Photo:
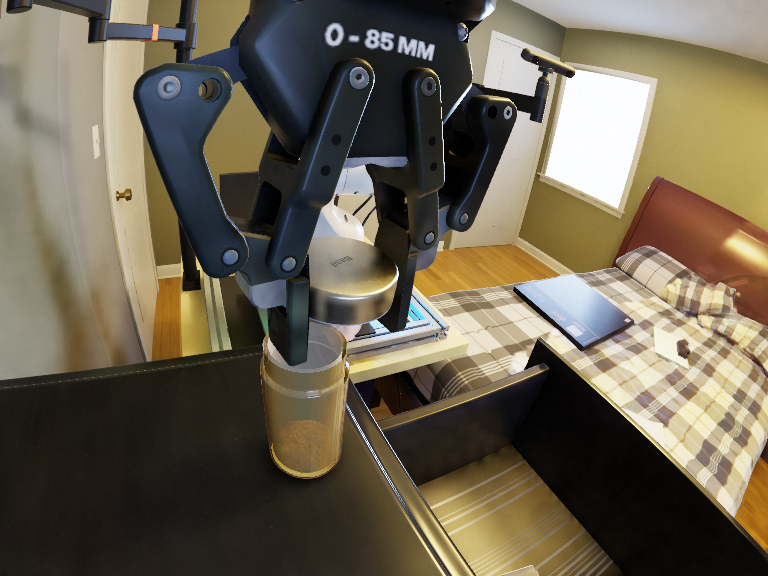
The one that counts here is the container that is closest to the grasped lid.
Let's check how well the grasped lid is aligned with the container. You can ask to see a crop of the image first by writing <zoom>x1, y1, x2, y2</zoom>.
<zoom>210, 210, 450, 450</zoom>
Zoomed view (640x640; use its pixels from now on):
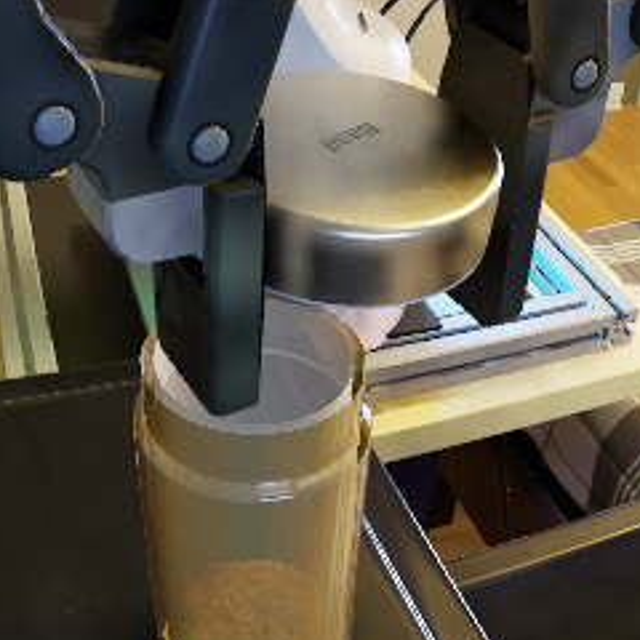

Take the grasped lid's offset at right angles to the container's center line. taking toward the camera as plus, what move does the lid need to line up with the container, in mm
-6.7 mm

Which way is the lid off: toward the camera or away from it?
Toward the camera, 6.7 mm.

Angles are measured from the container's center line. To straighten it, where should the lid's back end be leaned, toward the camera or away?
It should be leaned away from the camera.

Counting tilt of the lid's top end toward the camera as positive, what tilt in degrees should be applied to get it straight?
-3.8°

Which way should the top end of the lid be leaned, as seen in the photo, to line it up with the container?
Left
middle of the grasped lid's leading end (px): (340, 214)
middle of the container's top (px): (253, 405)
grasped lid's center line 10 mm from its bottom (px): (348, 157)
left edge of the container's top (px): (137, 398)
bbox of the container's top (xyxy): [137, 334, 369, 489]
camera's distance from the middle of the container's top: 18.3 cm
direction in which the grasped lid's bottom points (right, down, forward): [-0.18, 0.82, 0.54]
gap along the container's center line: 44.9 mm
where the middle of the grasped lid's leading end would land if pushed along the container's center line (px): (324, 434)
